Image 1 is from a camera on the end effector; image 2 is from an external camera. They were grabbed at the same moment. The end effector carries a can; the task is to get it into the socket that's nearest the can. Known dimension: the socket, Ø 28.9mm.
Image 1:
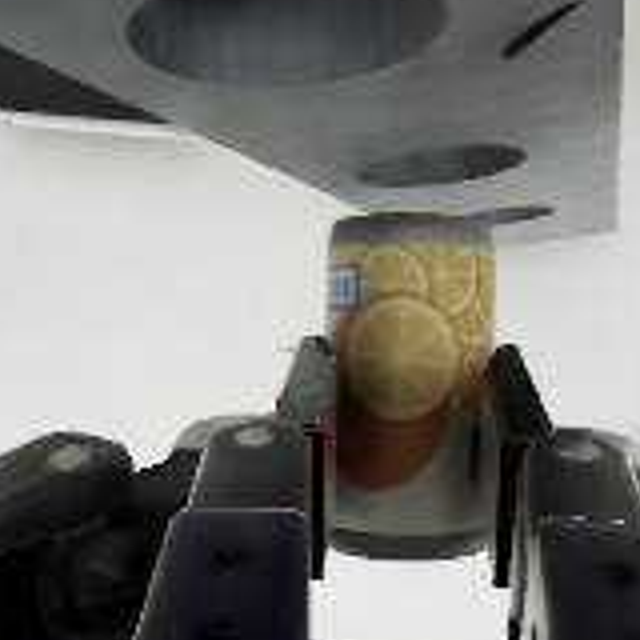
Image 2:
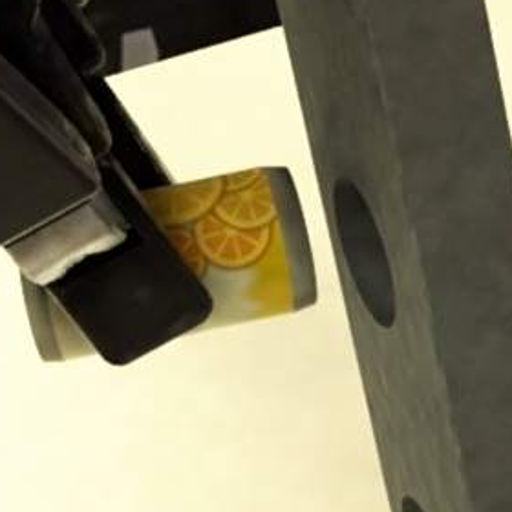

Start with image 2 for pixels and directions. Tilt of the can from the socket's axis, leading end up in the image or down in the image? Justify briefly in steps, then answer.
Leading end at (300, 234)
50 mm back along its center line: (36, 289)
If it were straight, that would be at (39, 311)
The difference has a component of 22.8 px up in the image
At about 5.54 px/mm, that's 22.8 / 5.54 = 4.1 mm
Its back end leans asin(4.1 / 50) = 5° that way, so its leading end points down in the image
So: Down

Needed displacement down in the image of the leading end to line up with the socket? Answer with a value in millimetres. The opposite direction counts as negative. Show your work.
Leading end at (300, 234), socket at (363, 251)
Gap along the axis ≈ 9.5 mm
Pushed straight in, it lands at (348, 220)
Its miss has a component of 34.0 px up in the image
Scale that way ≈ 5.46 px/mm
Offset = 34.0 / 5.46 = 6.2 mm
So: +6.2

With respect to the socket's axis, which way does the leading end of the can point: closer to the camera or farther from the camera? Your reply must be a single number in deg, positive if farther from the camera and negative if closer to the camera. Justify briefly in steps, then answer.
If it were straight, the can would be seen about 78° from end-on
It's seen about 84° from end-on
Its back end leans 84 - 78 = 6° farther from the camera, so its leading end points closer to the camera
So: -6

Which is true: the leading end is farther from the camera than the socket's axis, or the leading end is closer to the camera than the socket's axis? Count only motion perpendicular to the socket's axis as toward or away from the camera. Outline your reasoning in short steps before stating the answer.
Image 2: leading end at (300, 234), socket at (363, 251)
Image 1: leading end at (411, 225), socket at (440, 168)
Let g be the gap along the axis, d the offset away from image 2's camera, and s the offset downward in image 2
s ≈ -6.2 mm
In image 2 it looks 10.0 mm out along the axis: 0.97 g + 0.26 d = 10.0
In image 1 it looks -5.8 mm across the axis (right is positive): -0.86 d + 0.5 s = -5.8
Solving: g = 9.5 mm, d = 3.1 mm
So: Farther

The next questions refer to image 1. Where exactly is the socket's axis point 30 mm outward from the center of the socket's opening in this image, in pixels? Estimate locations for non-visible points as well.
(462, 346)

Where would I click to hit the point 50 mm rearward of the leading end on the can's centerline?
(405, 536)

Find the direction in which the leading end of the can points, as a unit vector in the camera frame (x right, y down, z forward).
[0.02, -1.00, 0.05]

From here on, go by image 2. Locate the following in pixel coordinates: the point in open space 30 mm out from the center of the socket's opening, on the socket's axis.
(207, 298)

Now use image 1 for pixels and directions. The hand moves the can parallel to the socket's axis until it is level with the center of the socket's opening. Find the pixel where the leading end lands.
(404, 168)
